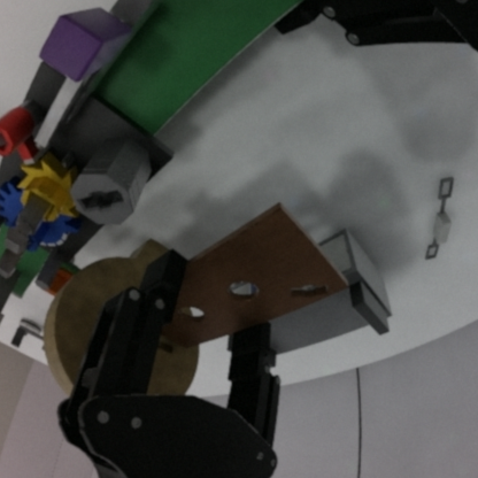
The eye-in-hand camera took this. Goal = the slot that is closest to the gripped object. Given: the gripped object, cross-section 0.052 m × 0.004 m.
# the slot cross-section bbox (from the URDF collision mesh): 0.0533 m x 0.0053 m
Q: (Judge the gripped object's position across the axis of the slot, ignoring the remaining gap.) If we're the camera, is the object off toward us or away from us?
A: away from us
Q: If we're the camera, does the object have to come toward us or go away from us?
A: toward us
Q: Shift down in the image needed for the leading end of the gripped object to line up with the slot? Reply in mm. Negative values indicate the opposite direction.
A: 0
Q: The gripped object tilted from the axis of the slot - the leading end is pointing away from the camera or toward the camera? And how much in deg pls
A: toward, 1°
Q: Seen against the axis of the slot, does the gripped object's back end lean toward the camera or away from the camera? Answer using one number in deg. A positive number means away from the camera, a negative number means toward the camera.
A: 1
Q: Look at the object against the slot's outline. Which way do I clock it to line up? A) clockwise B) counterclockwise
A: B
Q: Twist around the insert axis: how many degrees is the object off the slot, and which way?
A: 4°, clockwise
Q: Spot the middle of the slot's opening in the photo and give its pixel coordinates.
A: (137, 334)
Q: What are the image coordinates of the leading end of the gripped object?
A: (153, 327)
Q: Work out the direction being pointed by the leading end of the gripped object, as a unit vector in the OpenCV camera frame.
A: [-0.62, 0.45, 0.64]
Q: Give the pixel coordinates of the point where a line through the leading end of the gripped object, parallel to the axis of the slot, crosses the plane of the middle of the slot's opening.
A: (147, 330)
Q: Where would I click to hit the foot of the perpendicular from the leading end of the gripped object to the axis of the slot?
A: (143, 332)
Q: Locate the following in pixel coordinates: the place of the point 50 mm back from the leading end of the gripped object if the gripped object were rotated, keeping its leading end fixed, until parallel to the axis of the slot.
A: (215, 303)
